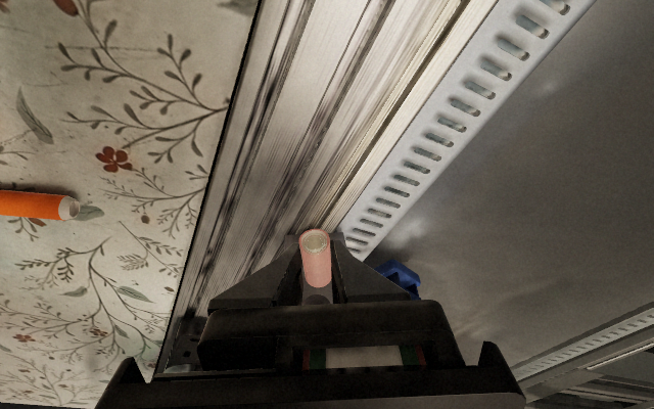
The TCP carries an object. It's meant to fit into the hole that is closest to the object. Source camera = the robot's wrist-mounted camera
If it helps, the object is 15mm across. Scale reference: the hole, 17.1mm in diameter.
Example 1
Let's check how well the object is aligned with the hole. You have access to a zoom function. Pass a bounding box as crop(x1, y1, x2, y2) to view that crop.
crop(250, 210, 400, 360)
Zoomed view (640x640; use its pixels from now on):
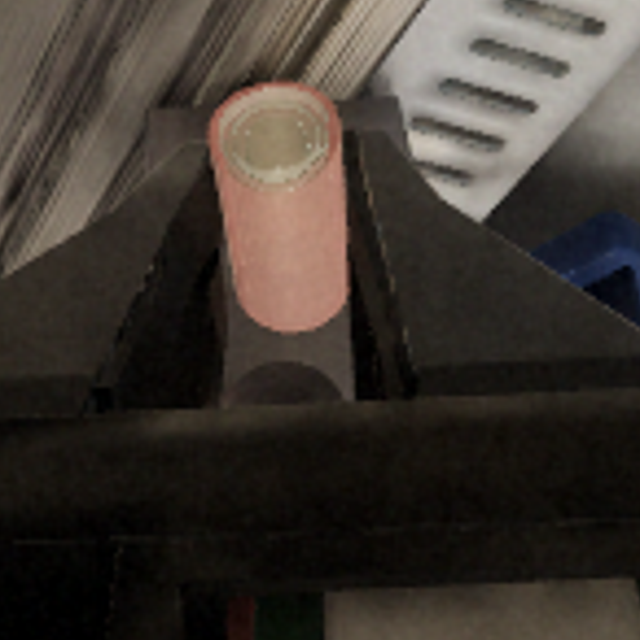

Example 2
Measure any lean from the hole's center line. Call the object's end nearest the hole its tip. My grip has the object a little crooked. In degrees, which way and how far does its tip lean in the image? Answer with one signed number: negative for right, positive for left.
-7°

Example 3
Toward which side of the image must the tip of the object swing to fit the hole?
Left

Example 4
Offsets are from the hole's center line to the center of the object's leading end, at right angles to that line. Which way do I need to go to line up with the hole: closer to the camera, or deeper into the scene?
Closer to the camera.

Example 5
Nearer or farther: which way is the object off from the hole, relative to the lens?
Farther

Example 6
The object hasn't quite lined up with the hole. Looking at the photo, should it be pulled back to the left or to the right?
It should be pulled back to the right.

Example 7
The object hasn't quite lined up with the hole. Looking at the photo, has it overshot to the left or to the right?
It has overshot to the left.

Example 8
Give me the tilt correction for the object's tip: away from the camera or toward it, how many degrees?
Toward the camera, 7°

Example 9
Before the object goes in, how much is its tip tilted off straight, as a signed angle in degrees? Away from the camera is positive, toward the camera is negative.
+7°

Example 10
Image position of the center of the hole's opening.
(286,416)

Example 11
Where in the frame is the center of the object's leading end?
(293,279)

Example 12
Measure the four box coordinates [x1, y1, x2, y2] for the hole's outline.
[224, 361, 348, 474]

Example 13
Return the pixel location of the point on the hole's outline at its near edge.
(278,474)

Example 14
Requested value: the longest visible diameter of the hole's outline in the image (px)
125 px

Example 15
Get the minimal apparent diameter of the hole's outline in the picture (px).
113 px

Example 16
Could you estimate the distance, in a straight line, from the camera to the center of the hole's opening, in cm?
20.9 cm

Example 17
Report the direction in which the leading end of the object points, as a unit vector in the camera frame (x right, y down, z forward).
[0.04, 0.63, 0.78]

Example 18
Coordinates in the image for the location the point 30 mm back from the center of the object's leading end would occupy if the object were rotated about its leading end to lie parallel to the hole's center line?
(312,134)

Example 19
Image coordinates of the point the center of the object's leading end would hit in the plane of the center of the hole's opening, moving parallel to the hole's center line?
(281,369)
